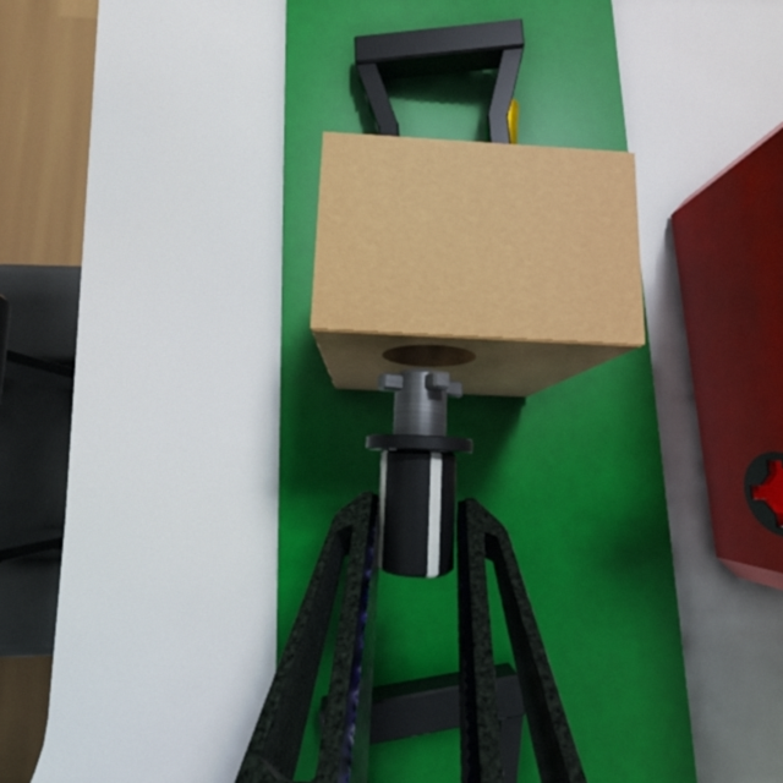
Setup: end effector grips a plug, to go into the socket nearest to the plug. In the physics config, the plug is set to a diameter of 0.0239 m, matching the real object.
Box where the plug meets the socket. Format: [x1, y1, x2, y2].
[180, 240, 630, 690]
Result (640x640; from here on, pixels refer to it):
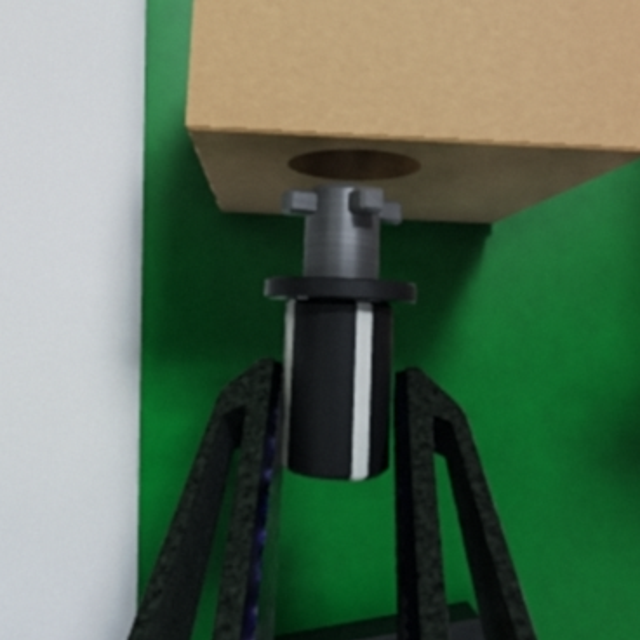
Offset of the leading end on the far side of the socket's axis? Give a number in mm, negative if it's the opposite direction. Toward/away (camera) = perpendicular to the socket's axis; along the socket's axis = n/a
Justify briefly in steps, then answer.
Leading end at (343, 189), socket at (353, 166)
Gap along the axis ≈ 7.1 mm
Pushed straight in, it lands at (344, 147)
Its miss has a component of 18.8 px toward the camera
Scale that way ≈ 1.41 px/mm
Offset = 18.8 / 1.41 = 13.3 mm
Final answer: -13.3
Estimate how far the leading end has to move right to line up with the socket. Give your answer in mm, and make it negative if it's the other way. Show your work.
Leading end at (343, 189), socket at (353, 166)
Gap along the axis ≈ 7.1 mm
Pushed straight in, it lands at (344, 147)
Its miss has a component of 9.7 px left
Scale that way ≈ 5.71 px/mm
Offset = 9.7 / 5.71 = 1.7 mm
Final answer: 1.7
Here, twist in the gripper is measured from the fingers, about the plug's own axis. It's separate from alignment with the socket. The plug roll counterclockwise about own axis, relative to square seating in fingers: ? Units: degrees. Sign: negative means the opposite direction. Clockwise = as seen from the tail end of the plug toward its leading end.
16
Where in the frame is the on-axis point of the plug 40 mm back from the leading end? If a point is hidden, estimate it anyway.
(334, 442)
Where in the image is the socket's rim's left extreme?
(287, 165)
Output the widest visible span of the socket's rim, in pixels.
134 px
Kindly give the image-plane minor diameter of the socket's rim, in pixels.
31 px
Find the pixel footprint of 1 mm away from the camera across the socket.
1.3
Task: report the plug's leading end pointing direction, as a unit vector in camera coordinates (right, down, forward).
[0.04, -0.99, 0.15]
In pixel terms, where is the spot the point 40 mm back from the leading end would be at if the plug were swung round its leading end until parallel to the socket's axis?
(337, 442)
